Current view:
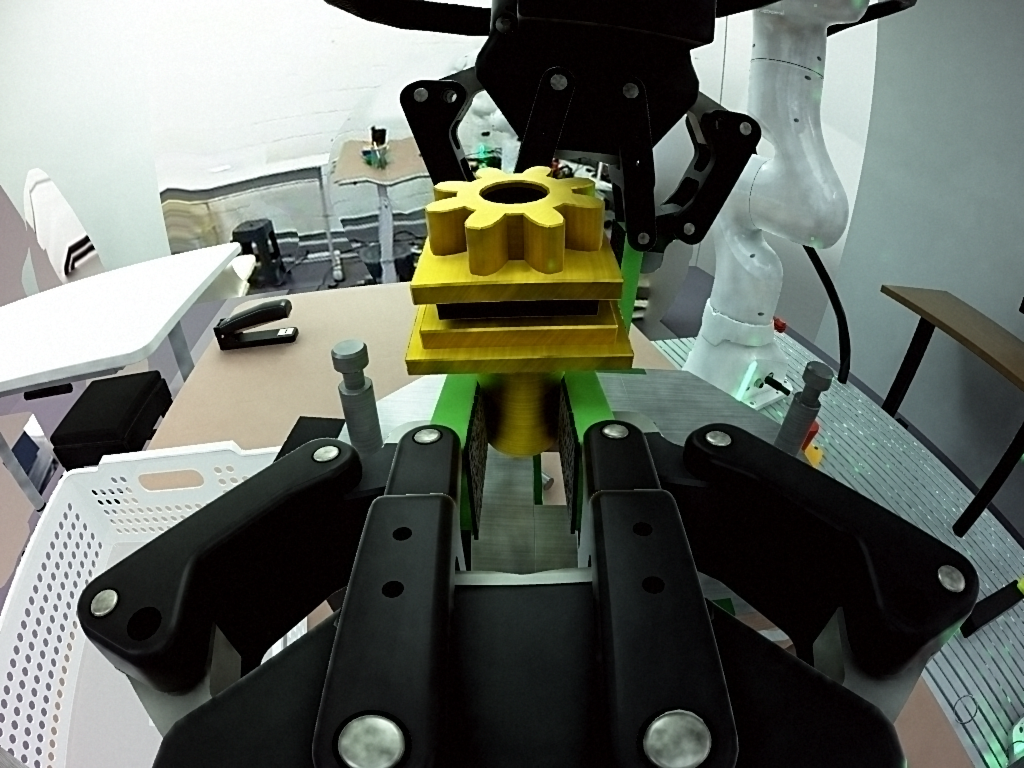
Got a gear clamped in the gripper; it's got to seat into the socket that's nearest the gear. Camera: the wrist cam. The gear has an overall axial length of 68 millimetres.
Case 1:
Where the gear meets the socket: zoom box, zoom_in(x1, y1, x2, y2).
zoom_in(210, 30, 770, 590)
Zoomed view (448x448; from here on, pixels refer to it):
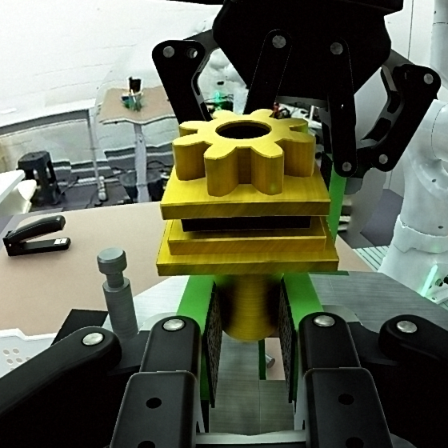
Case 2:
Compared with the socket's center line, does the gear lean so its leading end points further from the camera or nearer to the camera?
Further
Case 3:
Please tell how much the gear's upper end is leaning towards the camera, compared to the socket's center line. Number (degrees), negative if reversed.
12
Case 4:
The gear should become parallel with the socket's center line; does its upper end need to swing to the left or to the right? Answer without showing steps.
Right
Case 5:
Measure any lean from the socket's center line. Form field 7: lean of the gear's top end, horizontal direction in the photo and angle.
Left, 2°
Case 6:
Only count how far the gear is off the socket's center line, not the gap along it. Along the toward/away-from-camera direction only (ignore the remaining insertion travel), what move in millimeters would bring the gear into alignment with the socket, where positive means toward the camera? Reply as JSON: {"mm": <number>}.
{"mm": -4}
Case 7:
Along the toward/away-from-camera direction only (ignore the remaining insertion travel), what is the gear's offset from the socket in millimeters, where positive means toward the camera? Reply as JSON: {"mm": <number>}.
{"mm": 4}
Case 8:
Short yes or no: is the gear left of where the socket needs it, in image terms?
Yes
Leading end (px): (249,316)
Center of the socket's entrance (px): (305,343)
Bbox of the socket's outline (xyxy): [257, 313, 360, 379]
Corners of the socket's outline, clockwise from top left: (257,313), (341,315), (360,379), (259,379)
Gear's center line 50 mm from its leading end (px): (245,193)
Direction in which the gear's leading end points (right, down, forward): [0.04, 0.70, 0.71]
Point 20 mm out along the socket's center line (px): (313,302)
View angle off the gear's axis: 39°
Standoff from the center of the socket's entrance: 13 mm
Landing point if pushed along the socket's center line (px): (247,344)
